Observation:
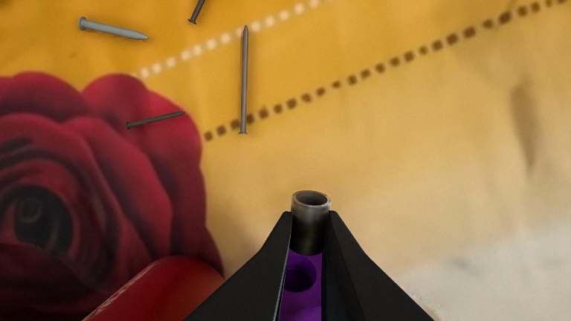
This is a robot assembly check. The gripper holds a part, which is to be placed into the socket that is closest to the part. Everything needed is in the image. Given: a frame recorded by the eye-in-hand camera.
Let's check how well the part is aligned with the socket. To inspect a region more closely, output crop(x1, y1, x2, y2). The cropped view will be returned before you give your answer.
crop(250, 170, 390, 310)
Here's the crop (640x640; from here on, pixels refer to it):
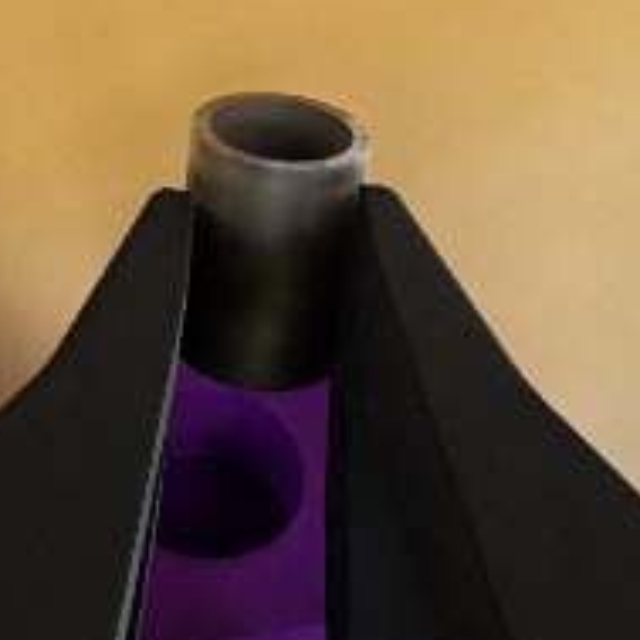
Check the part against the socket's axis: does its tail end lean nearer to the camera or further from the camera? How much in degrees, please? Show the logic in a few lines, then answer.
If it were straight, the part would be seen about 38° from end-on
It's seen about 58° from end-on
Its tail end leans 58 - 38 = 20° further from the camera, so its leading end points nearer to the camera
=> 20° further
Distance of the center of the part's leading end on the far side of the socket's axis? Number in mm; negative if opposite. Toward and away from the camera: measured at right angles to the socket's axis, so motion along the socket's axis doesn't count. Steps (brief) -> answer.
Leading end at [256, 342], socket at [208, 469]
Gap along the axis ≈ 16.0 mm
Pushed straight in, it lands at [240, 451]
Its miss has a component of 23.0 px further from the camera
Scale that way ≈ 9.48 px/mm
Offset = 23.0 / 9.48 = 2.4 mm
=> 2.4
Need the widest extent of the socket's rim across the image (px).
194
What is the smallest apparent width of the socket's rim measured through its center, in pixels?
168
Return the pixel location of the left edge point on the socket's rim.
[112, 454]
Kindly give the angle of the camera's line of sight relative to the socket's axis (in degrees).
34
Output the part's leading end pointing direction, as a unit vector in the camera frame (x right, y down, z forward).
[-0.08, 0.94, 0.32]
